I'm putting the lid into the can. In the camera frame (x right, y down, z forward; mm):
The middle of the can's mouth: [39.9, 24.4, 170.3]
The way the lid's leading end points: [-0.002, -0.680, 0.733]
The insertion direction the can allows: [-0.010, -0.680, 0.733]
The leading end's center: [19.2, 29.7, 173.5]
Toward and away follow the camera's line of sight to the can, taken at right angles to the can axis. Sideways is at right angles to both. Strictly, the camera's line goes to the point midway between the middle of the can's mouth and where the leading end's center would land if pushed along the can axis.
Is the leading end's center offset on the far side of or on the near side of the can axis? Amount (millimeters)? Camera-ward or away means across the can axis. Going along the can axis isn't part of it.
1.4 mm to the far side
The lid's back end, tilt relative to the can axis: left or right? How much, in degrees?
0 degrees
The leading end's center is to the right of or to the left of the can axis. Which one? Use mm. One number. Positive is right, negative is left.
-21.5
